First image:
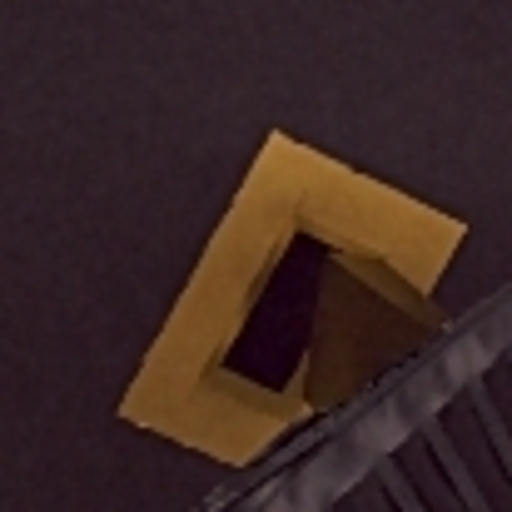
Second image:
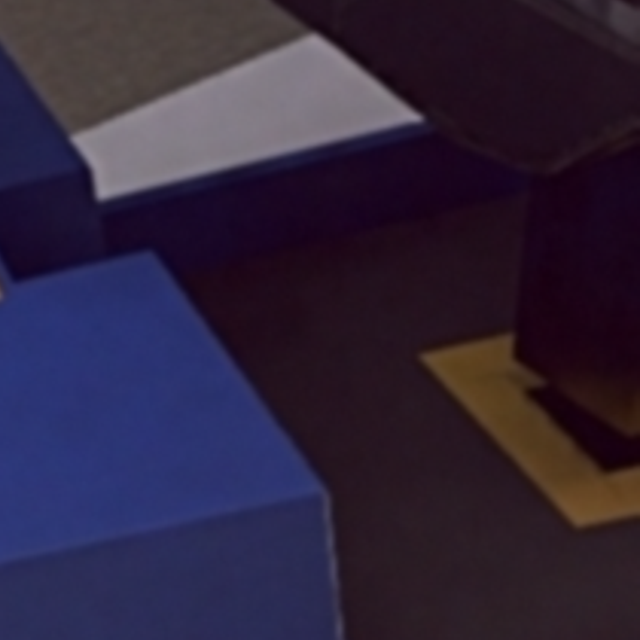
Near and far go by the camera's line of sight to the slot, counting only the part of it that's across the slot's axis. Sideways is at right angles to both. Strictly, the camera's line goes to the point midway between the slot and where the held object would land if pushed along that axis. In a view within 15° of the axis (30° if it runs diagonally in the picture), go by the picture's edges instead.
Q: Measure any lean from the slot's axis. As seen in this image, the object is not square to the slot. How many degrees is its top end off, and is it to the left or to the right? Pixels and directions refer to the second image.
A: 4 degrees, to the right
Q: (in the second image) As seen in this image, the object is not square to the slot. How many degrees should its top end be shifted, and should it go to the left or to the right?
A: 4 degrees, to the left
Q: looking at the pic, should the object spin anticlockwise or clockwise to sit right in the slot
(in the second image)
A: clockwise
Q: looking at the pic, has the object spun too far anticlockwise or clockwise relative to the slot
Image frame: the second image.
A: anticlockwise
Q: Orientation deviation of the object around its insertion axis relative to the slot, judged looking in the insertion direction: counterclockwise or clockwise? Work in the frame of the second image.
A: counterclockwise
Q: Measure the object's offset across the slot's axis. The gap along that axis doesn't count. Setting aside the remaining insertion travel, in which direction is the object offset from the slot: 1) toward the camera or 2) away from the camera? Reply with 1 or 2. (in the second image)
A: 1
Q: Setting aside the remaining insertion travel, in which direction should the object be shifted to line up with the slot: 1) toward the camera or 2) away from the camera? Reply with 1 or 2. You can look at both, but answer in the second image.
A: 2
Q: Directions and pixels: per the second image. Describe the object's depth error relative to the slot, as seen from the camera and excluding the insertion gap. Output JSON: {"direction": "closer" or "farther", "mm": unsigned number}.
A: {"direction": "closer", "mm": 3.1}
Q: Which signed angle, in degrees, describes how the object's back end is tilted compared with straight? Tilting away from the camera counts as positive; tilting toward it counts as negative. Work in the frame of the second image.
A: -8°
